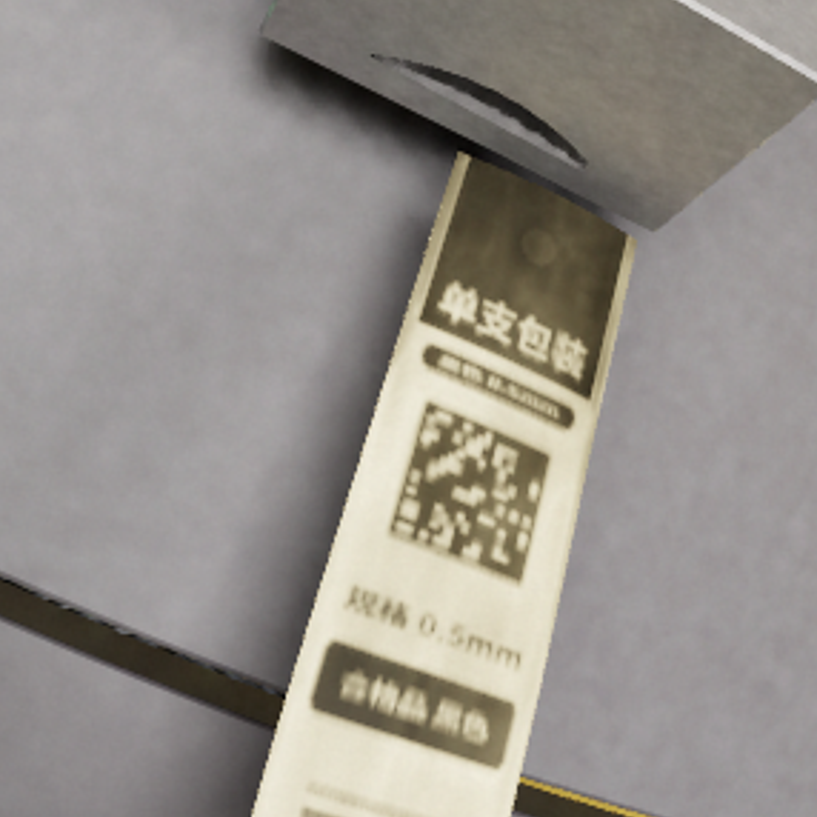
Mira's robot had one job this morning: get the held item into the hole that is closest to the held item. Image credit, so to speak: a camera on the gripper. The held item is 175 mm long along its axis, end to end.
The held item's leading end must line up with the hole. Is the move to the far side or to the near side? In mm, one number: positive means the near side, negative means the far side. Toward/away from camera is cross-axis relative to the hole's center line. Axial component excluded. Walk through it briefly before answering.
Leading end at (551,194), hole at (487,103)
Gap along the axis ≈ 5.1 mm
Pushed straight in, it lands at (560,164)
Its miss has a component of 36.6 px to the far side
Scale that way ≈ 4.83 px/mm
Offset = 36.6 / 4.83 = 7.6 mm
Final answer: +7.6
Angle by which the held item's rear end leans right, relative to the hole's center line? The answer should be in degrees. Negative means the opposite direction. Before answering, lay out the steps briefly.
Leading end at (551,194)
50 mm back along its center line: (456,556)
If it were straight, that would be at (449,558)
The difference has a component of 5.5 px right
At about 9.27 px/mm, that's 5.5 / 9.27 = 0.6 mm
Its rear end leans asin(0.6 / 50) = 1° that way, so its leading end points left
Final answer: +1
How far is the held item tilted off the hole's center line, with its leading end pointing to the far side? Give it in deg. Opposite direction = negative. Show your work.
If it were straight, the held item would be seen about 54° from end-on
It's seen about 53° from end-on
Its rear end leans 54 - 53 = 1° to the near side, so its leading end points to the far side
Final answer: +1
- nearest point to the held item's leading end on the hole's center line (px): (476,133)
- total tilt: 2 deg
